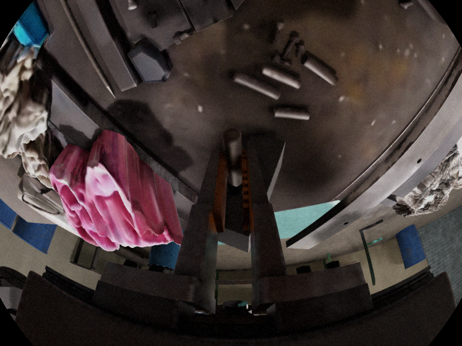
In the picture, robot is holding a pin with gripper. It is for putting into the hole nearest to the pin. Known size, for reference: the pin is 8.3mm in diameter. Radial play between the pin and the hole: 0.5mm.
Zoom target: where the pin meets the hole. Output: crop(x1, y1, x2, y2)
crop(190, 120, 290, 220)
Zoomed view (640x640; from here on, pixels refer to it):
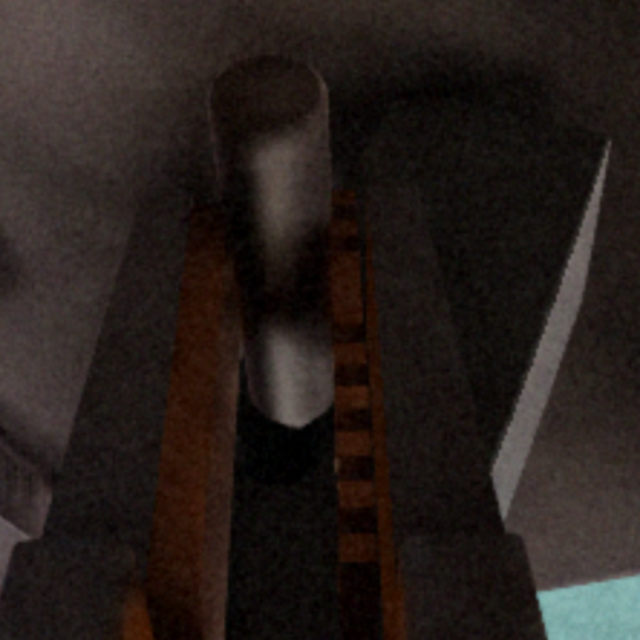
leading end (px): (296, 417)
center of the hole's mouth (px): (279, 447)
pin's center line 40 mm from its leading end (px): (269, 128)
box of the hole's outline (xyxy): [233, 411, 325, 485]
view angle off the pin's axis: 31°
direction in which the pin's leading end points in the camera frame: [0.07, 0.57, 0.82]
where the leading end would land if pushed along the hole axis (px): (298, 446)
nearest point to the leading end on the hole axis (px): (276, 419)
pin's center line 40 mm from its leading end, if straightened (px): (271, 82)

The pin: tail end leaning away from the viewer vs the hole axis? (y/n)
no

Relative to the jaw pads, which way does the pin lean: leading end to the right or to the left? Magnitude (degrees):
right, 1°

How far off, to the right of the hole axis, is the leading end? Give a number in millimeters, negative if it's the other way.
2

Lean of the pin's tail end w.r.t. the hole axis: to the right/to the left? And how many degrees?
left, 1°

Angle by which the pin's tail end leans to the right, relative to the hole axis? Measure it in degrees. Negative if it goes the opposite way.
-1
